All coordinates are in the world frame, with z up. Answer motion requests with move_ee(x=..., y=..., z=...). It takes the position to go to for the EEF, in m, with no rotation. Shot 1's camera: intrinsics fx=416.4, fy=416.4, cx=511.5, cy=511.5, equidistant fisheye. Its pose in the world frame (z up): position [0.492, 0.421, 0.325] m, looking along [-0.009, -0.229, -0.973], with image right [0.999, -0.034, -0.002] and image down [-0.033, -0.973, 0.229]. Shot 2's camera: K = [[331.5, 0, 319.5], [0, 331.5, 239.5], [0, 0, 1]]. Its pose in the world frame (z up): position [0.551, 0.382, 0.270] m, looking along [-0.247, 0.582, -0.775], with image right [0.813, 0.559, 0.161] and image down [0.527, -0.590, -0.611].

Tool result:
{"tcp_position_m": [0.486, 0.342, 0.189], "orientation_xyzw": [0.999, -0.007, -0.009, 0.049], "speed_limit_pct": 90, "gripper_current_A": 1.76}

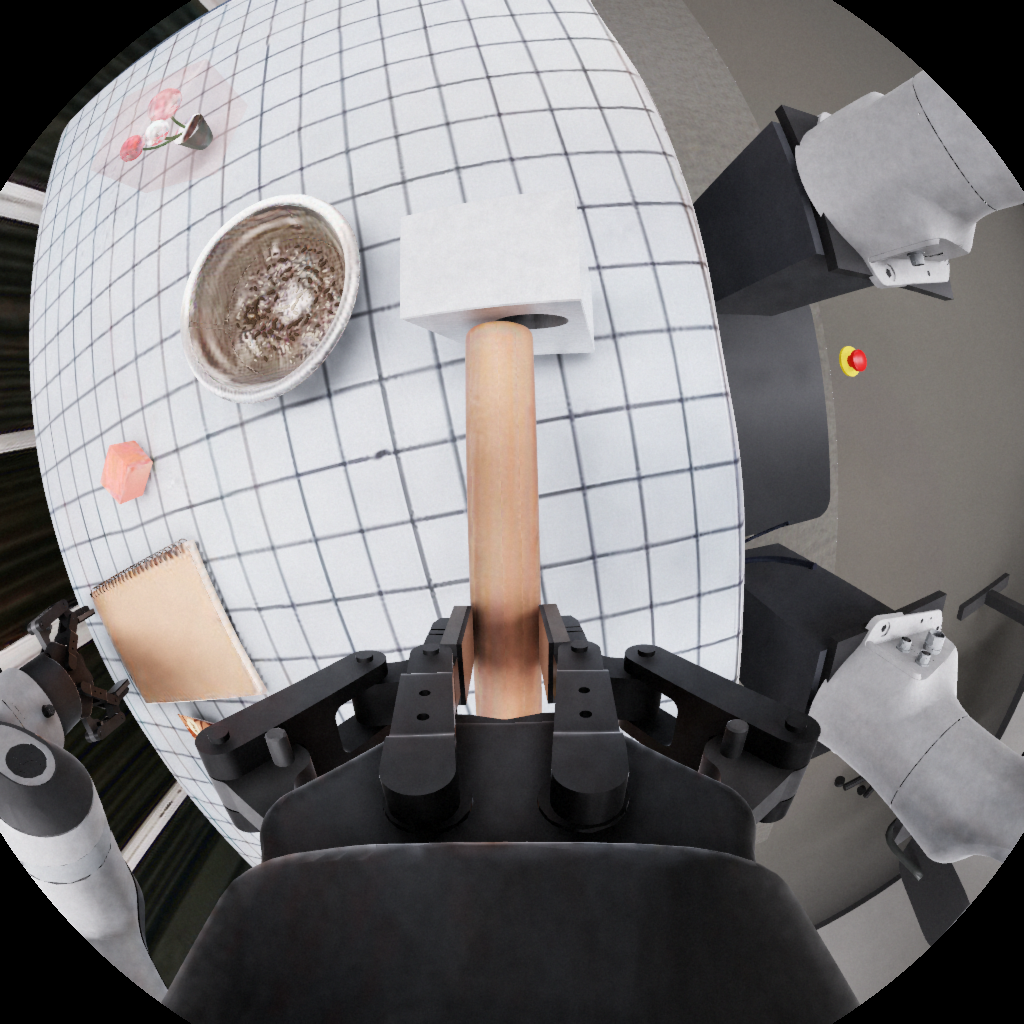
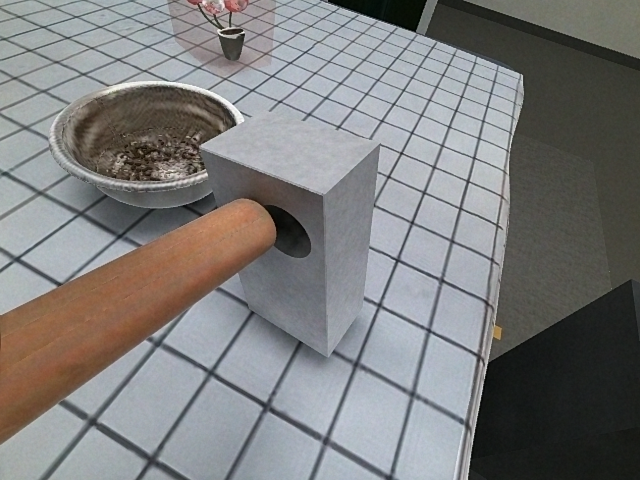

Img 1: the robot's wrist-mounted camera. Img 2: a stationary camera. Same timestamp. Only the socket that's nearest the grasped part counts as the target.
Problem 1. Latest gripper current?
1.76 A
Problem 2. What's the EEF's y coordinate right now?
0.342 m
